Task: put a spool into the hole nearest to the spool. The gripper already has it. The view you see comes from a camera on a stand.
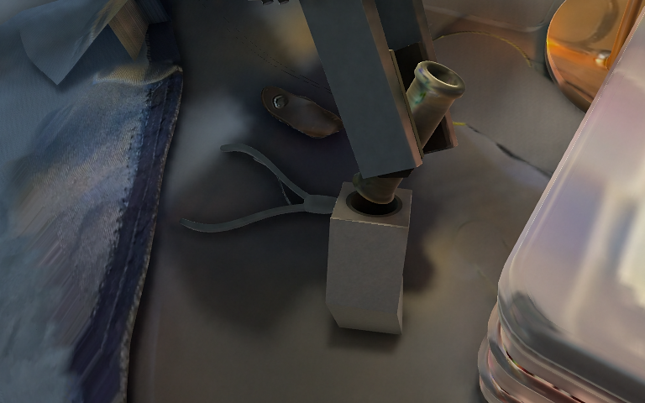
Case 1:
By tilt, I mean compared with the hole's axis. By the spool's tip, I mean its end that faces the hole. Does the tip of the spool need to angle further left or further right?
Further right
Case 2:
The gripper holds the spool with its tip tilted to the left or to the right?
The tip is tilted to the left.
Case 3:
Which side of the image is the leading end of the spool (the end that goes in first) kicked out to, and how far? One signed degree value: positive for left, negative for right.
20.3°
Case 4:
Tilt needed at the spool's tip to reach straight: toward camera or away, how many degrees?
Toward, 8.0°
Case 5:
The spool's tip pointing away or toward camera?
away
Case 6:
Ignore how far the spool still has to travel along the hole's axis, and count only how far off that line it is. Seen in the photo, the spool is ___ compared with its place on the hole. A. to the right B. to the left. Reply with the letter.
B
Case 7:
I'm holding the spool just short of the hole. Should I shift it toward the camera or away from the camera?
I should shift it away from the camera.
